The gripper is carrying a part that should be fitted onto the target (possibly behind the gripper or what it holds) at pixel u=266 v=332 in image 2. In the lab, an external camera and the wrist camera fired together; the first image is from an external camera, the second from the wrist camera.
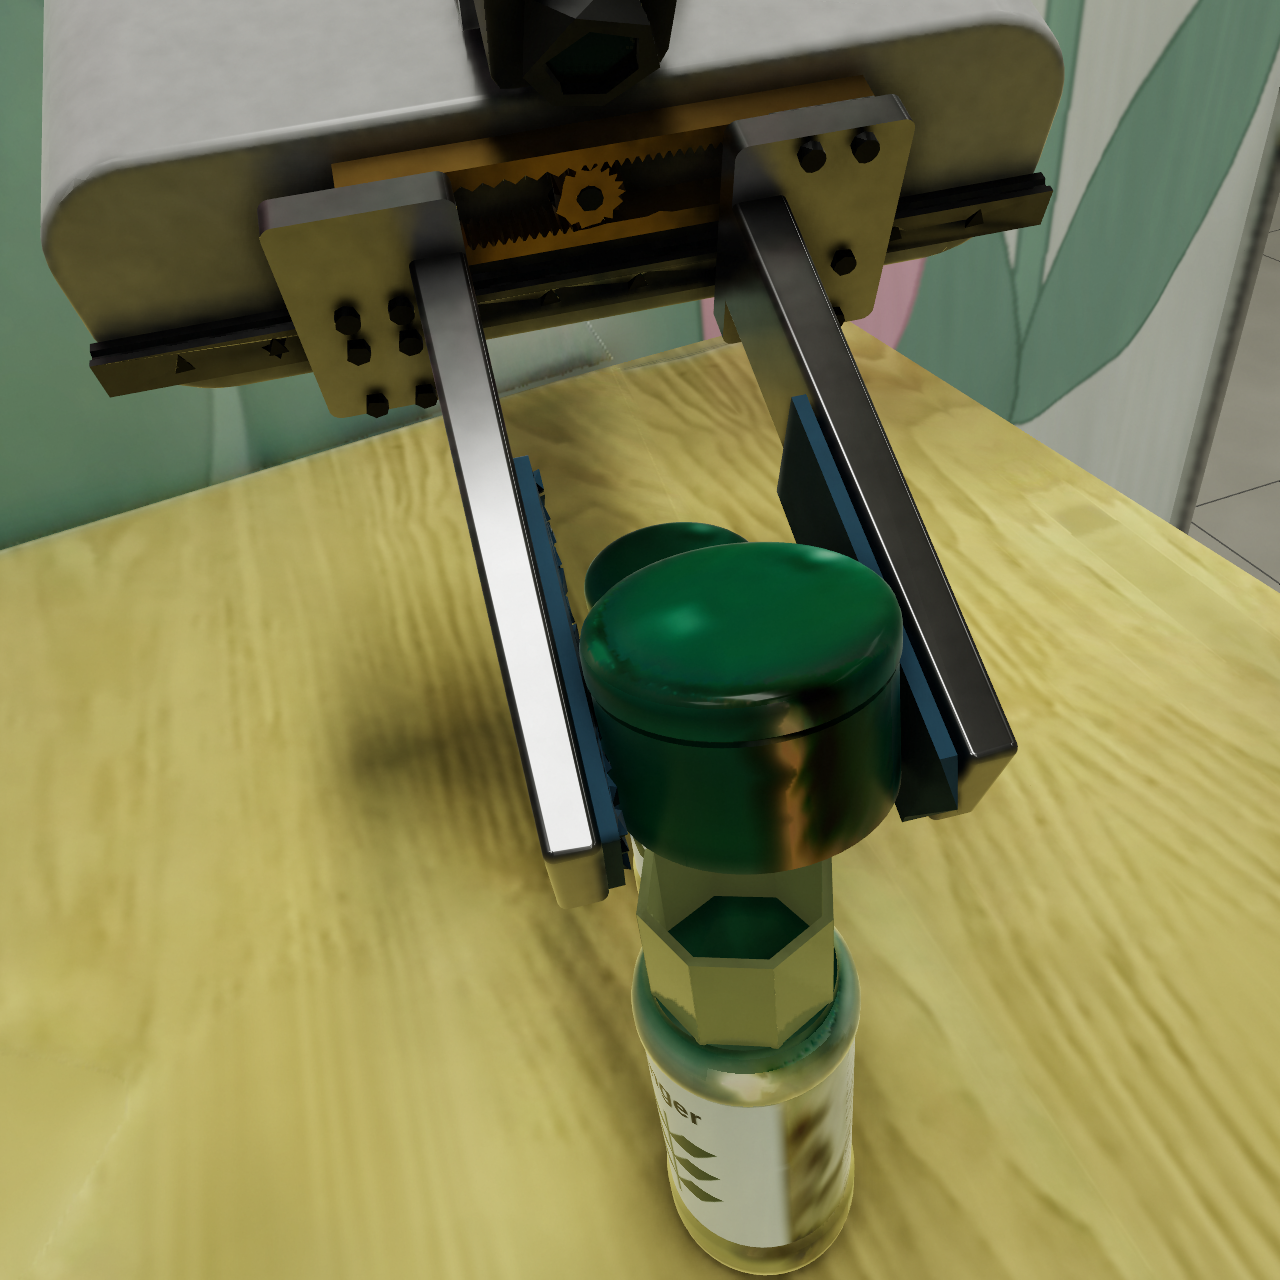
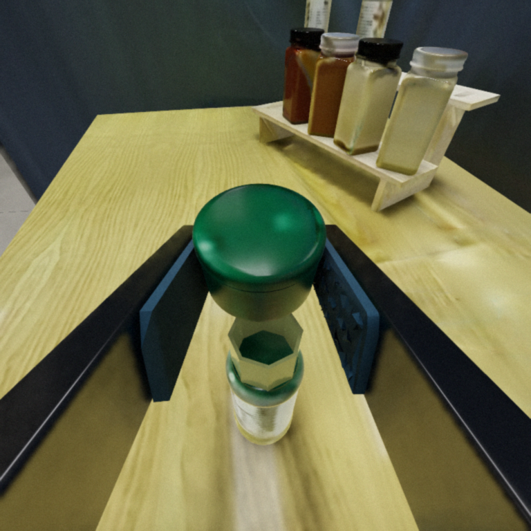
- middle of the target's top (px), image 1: [734, 883]
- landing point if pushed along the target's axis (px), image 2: [260, 320]
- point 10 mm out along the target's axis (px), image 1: [730, 837]
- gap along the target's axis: 27 mm
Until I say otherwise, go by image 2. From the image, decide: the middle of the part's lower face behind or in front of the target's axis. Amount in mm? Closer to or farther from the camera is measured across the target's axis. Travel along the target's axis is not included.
behind, 5 mm
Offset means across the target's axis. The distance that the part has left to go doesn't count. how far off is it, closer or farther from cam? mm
farther, 5 mm
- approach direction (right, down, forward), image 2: [-0.01, 0.70, 0.71]
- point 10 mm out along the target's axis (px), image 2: [266, 317]
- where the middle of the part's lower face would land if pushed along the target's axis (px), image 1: [762, 910]
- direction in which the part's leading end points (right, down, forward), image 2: [-0.01, 0.58, 0.81]
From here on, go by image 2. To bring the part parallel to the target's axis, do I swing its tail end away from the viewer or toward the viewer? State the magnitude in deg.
away, 9°
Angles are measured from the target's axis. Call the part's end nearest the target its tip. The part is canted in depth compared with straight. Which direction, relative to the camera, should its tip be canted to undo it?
Toward the camera
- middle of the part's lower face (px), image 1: [753, 775]
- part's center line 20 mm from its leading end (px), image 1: [738, 633]
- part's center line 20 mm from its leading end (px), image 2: [259, 231]
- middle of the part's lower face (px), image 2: [259, 273]
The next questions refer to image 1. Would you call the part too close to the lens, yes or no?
Yes
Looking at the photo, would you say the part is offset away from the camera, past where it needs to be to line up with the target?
No
